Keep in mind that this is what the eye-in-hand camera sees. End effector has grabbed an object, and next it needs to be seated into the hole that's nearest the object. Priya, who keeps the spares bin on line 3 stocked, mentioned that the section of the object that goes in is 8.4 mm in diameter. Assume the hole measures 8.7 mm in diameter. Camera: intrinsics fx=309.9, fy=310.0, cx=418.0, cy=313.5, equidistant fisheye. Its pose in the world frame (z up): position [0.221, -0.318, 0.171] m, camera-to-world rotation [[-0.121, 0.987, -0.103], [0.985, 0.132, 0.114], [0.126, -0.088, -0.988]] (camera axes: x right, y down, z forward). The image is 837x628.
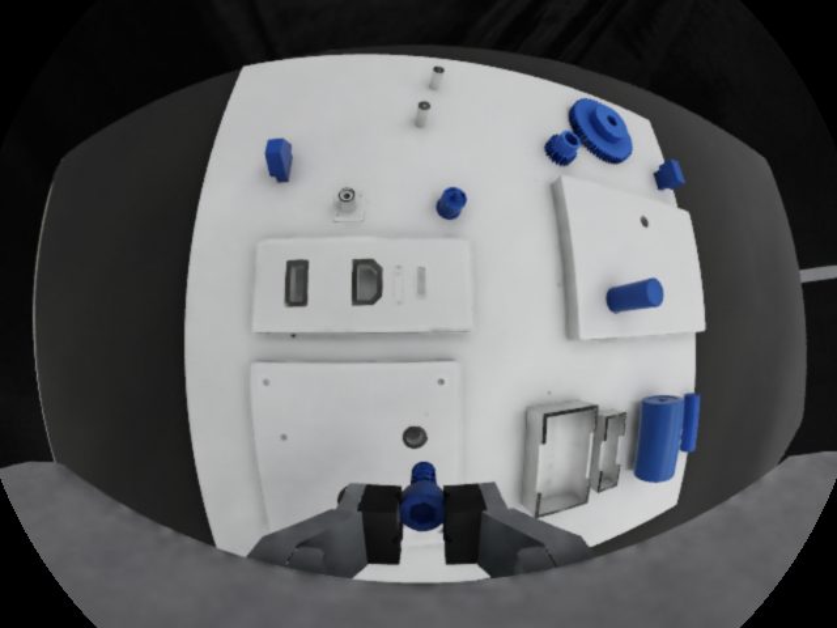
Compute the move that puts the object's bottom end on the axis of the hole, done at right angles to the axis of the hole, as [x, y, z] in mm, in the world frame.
[3.6, 3.4, 0.0]
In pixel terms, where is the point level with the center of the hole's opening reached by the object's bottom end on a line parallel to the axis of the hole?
[409, 430]
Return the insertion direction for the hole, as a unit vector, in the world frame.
[0.00, 0.00, -1.00]
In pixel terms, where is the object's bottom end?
[423, 471]
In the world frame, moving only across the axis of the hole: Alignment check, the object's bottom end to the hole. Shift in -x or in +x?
+x
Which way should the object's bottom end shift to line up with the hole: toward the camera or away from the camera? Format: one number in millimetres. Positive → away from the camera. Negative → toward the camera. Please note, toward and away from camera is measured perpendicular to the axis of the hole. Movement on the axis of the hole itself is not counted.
4.7
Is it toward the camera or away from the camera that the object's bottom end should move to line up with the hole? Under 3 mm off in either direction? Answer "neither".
away
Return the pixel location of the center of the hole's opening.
[414, 437]
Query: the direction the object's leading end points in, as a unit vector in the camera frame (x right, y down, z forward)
[0.03, 0.08, 1.00]
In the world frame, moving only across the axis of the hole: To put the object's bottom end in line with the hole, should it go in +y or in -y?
+y
